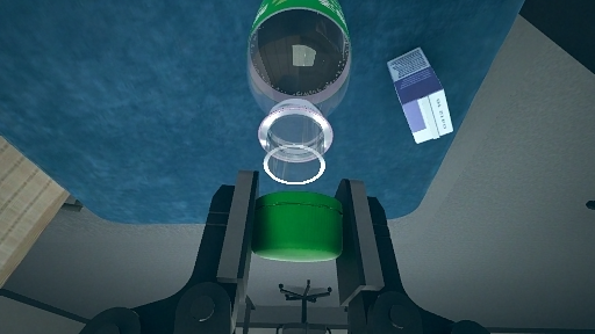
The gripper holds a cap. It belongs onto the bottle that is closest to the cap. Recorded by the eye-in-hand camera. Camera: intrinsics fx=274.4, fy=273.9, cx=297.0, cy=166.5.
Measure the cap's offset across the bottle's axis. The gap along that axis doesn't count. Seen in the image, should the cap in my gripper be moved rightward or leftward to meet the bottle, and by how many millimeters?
Leftward, 2.0 mm

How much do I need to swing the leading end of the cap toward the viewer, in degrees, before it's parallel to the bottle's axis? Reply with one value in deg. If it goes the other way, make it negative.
-15

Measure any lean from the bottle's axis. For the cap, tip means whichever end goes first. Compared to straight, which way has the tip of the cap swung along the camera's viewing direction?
Toward the camera
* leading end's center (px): (298, 206)
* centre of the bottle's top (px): (294, 166)
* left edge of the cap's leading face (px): (254, 204)
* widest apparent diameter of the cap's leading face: 87 px
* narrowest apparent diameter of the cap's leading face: 27 px
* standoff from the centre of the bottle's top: 19.9 mm
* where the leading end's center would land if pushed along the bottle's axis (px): (299, 163)
